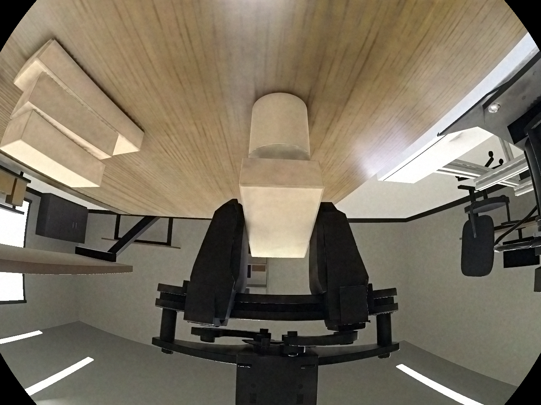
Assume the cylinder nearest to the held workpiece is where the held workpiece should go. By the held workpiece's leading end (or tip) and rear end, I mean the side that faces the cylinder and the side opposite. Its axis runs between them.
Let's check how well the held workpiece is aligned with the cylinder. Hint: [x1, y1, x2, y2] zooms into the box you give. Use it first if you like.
[200, 90, 370, 260]
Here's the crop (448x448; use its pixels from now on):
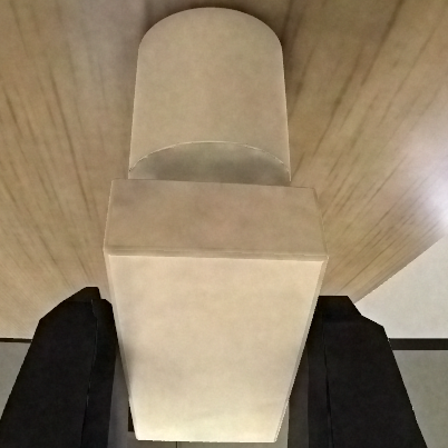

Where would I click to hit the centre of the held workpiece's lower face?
[210, 306]

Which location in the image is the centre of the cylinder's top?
[209, 183]

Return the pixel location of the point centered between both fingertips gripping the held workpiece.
[210, 318]

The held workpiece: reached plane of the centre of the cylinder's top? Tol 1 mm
No

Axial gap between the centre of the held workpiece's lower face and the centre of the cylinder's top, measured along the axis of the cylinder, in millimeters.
20.1 mm

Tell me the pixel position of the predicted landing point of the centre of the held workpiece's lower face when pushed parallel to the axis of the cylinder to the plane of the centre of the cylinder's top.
[211, 206]

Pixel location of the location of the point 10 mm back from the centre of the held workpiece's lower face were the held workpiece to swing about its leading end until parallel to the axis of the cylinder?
[210, 359]

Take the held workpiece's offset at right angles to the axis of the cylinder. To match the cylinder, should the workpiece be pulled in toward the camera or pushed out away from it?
Pulled in

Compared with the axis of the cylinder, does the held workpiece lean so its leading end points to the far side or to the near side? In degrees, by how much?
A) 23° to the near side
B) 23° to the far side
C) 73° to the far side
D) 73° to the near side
B

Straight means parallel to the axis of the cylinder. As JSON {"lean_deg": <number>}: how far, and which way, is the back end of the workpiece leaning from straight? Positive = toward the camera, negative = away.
{"lean_deg": 23}

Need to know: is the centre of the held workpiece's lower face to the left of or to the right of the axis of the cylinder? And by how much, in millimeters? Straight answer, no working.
Right, 0.3 mm
